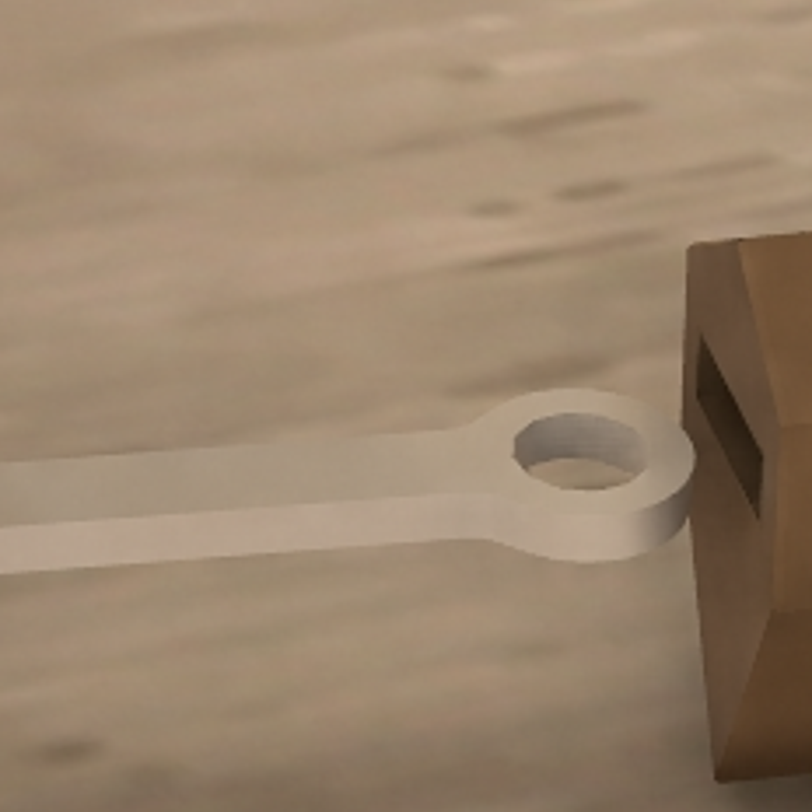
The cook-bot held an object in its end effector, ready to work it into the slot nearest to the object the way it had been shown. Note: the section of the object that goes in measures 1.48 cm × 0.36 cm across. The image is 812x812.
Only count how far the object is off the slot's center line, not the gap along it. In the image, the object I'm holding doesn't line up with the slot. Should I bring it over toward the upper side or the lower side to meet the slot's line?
upper
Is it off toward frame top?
No
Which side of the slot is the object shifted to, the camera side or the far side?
The far side, 3.1 mm.
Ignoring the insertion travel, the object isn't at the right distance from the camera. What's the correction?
Bring it closer to the camera.
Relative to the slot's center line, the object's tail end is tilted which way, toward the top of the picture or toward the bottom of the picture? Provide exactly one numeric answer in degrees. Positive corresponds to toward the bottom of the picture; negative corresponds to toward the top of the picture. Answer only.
-1
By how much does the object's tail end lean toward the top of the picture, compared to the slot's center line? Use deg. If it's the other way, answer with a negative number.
1
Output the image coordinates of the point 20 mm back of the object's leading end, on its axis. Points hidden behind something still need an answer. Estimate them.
(390, 489)
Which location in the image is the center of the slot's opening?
(729, 425)
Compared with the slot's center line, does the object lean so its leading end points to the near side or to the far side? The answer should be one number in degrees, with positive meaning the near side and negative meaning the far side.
0
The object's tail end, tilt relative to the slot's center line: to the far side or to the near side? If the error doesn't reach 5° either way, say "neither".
neither
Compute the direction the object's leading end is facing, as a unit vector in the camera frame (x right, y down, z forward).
[0.98, -0.07, 0.21]
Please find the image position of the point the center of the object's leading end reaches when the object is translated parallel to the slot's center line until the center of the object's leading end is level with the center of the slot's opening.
(721, 462)
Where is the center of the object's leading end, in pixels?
(690, 465)
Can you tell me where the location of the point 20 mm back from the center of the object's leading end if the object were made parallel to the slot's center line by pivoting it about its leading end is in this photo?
(391, 496)
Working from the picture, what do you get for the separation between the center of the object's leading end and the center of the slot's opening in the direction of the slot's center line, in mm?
2.1
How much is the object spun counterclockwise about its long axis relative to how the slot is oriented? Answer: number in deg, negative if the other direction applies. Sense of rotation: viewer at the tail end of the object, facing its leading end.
-4
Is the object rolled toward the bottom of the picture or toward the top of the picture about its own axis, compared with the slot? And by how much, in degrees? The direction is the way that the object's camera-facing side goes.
4° down
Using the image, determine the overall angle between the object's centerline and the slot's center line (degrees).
1
